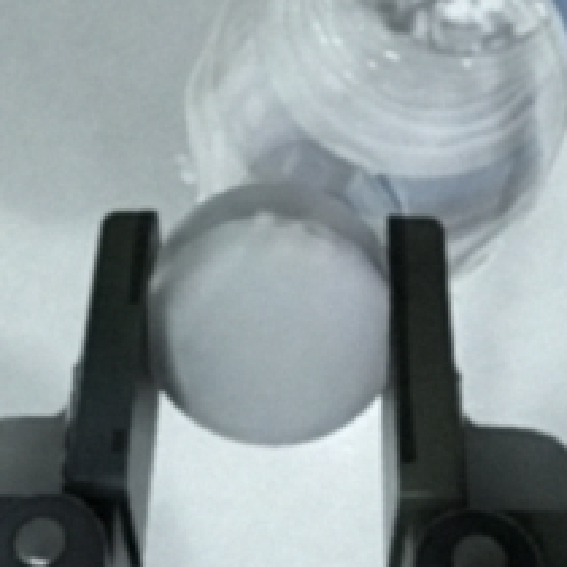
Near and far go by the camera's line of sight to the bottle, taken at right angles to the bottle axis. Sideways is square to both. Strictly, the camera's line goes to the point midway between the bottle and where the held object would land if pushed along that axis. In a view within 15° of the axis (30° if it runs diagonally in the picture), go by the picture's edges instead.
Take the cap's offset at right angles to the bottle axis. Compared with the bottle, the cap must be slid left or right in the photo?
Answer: Right
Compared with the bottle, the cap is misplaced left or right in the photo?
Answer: Left
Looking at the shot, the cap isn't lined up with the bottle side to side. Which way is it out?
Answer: Left
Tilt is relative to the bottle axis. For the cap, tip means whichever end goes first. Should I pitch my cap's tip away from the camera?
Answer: No.
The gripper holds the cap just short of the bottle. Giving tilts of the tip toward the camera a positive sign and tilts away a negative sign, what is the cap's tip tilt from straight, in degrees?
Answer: -9°
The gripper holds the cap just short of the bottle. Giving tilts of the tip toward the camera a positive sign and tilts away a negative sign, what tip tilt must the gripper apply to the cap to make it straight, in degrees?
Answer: +9°
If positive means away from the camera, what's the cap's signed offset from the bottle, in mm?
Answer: -2 mm
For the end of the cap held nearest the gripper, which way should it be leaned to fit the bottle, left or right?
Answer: left
